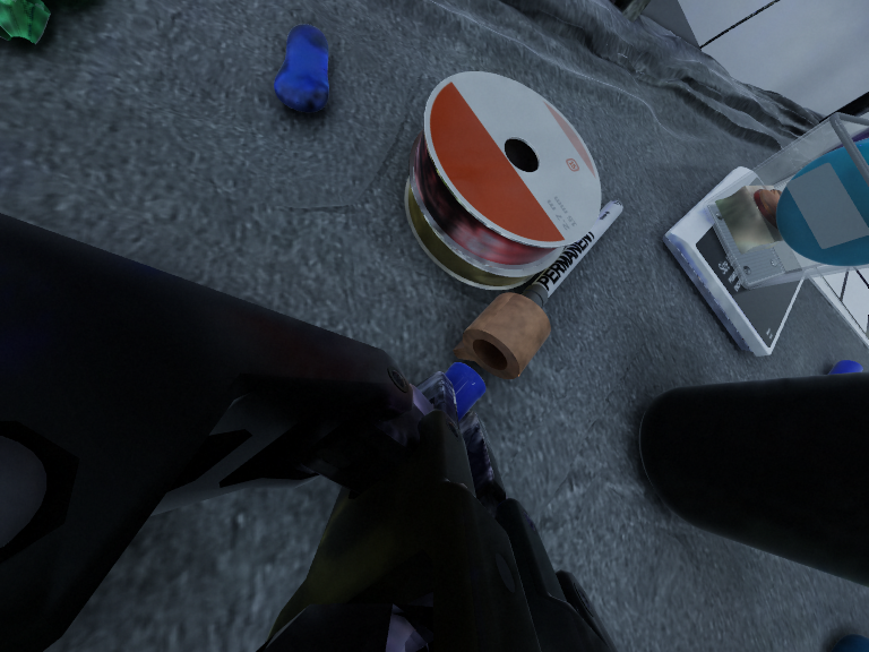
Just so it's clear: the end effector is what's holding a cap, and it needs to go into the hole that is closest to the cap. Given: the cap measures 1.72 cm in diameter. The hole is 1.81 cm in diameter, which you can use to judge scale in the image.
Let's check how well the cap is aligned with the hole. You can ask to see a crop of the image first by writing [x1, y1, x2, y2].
[430, 300, 550, 420]
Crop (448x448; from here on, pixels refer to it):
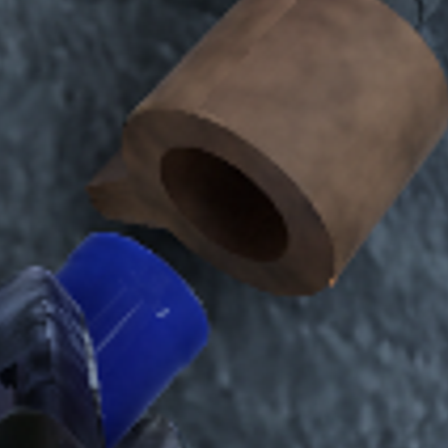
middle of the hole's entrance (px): (221,205)
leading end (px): (148,286)
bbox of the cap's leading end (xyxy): [88, 227, 213, 343]
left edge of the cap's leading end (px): (90,233)
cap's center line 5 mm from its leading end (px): (120,318)
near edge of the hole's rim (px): (247,175)
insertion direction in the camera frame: [0.65, -0.63, 0.42]
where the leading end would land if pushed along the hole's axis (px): (223,197)
